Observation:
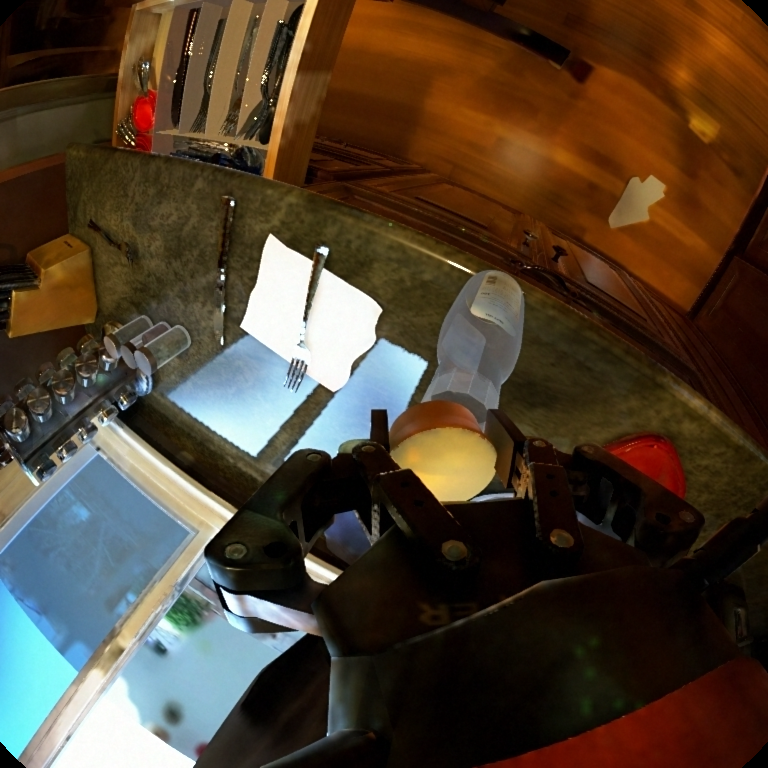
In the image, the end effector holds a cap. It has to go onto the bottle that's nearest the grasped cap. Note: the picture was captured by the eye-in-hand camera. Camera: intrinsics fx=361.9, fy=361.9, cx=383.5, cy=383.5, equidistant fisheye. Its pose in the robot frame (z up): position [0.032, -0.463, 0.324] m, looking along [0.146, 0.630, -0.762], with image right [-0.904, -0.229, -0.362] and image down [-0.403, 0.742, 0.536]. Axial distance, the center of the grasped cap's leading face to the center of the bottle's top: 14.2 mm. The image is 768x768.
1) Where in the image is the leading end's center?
(434, 437)

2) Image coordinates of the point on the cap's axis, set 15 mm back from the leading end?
(438, 459)

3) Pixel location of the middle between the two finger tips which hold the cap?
(435, 426)

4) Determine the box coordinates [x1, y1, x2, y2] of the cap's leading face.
[388, 400, 479, 469]

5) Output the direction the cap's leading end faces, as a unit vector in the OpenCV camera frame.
[-0.02, -0.53, 0.85]

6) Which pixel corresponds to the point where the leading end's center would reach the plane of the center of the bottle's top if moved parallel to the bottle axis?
(441, 419)

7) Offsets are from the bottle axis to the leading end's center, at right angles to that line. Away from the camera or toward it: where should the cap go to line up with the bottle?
Toward it

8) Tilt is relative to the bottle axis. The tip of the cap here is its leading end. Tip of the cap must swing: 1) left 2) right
2

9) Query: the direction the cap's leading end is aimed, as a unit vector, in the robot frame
[0.36, 0.14, -0.92]

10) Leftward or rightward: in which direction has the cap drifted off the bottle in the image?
Leftward

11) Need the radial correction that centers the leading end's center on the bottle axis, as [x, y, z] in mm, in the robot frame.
[-7.1, -3.3, 0.0]

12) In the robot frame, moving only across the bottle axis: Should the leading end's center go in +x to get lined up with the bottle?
No

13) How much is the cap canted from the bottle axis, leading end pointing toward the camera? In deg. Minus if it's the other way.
-7

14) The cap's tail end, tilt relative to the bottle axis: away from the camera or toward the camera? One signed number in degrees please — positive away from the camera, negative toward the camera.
-7

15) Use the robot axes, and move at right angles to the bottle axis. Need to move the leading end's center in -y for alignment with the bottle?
Yes

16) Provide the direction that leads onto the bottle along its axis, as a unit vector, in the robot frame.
[0.00, 0.00, -1.00]
